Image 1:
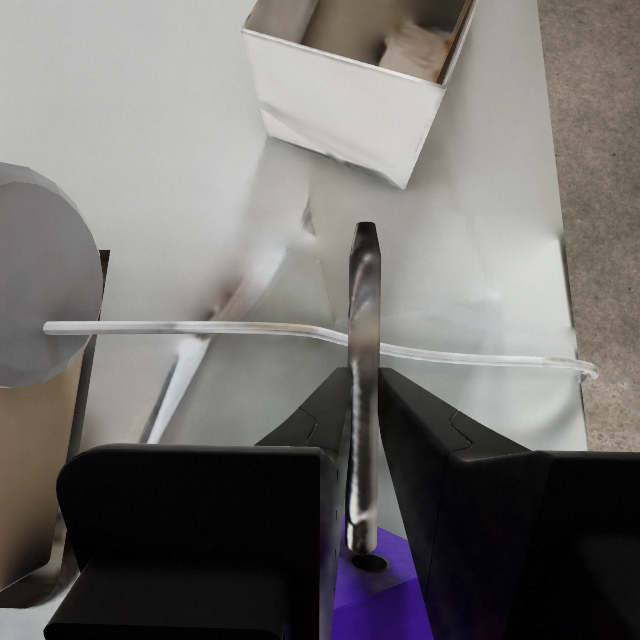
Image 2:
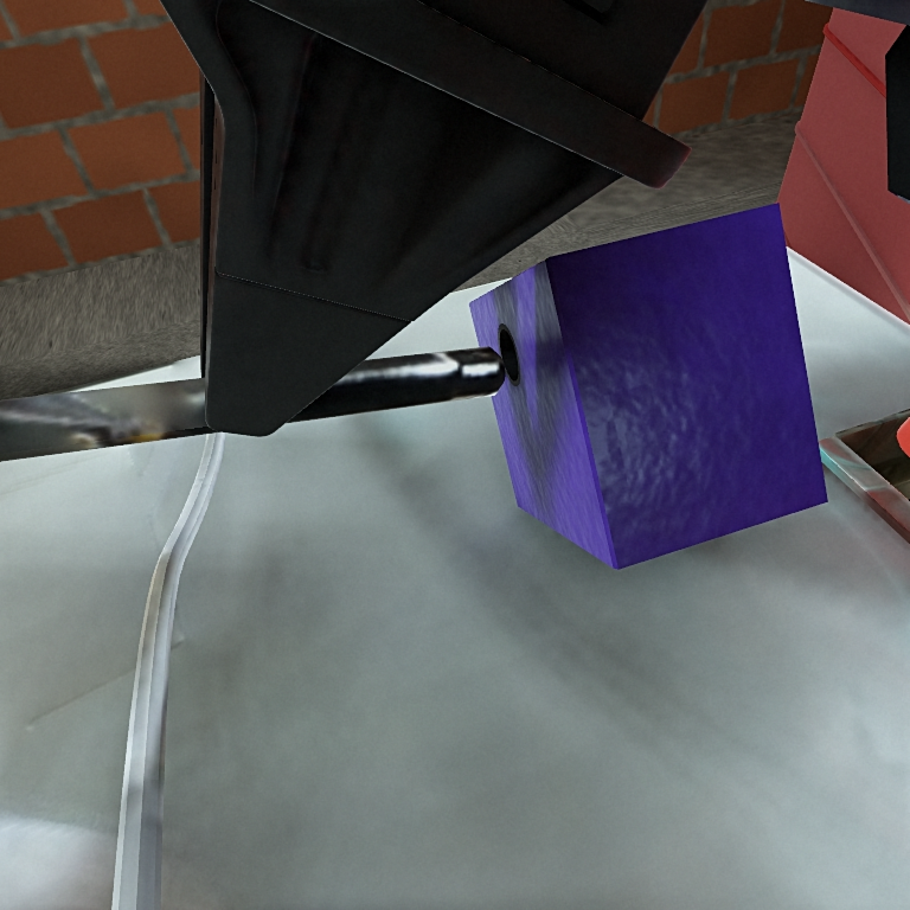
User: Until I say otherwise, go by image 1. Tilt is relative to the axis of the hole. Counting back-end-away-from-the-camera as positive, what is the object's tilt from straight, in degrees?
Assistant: -10 degrees
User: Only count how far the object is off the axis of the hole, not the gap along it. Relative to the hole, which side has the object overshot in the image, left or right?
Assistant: Left
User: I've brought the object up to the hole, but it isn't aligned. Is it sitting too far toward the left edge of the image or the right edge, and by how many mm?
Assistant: The left edge, 3 mm
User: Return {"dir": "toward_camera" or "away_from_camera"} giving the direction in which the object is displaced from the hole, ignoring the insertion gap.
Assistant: {"dir": "away_from_camera"}
